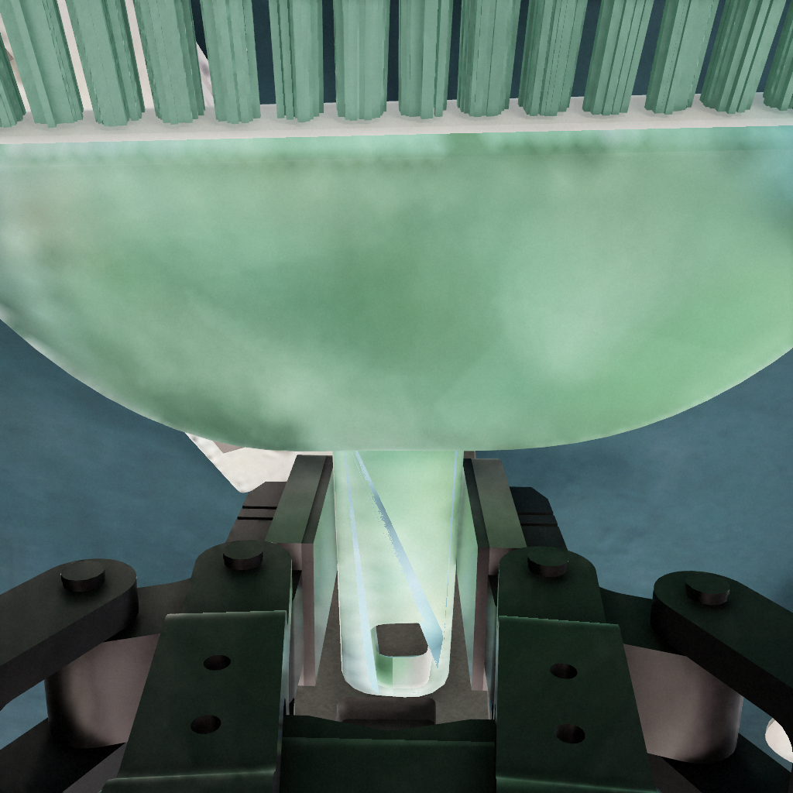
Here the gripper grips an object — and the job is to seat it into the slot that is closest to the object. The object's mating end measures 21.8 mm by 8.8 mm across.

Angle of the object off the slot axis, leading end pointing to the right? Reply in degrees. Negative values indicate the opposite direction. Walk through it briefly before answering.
Leading end at (396, 680)
50 mm back along its center line: (399, 526)
If it were straight, that would be at (390, 539)
The difference has a component of 9.7 px to the right
At about 5.71 px/mm, that's 9.7 / 5.71 = 1.7 mm
Its rear end leans asin(1.7 / 50) = 2° that way, so its leading end points to the left
Final answer: -2
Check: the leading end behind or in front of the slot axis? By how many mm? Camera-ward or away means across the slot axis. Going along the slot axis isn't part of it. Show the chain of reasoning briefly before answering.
Leading end at (396, 680), slot at (386, 717)
Gap along the axis ≈ 19.9 mm
Pushed straight in, it lands at (398, 723)
Its miss has a component of 7.4 px toward the viewer
Scale that way ≈ 4.18 px/mm
Offset = 7.4 / 4.18 = 1.8 mm
Final answer: 1.8 mm in front
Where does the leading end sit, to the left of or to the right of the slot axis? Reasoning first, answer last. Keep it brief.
Leading end at (396, 680), slot at (386, 717)
Gap along the axis ≈ 19.9 mm
Pushed straight in, it lands at (398, 723)
Its miss has a component of 12.3 px to the right
Scale that way ≈ 4.38 px/mm
Offset = 12.3 / 4.38 = 2.8 mm
Final answer: Right
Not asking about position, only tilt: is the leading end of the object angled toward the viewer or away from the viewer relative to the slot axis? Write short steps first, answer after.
If it were straight, the object would be seen about 28° from end-on
It's seen about 31° from end-on
Its rear end leans 31 - 28 = 3° away from the viewer, so its leading end points toward the viewer
Final answer: Toward
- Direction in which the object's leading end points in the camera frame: [-0.01, 0.75, 0.66]
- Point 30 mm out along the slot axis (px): (381, 649)
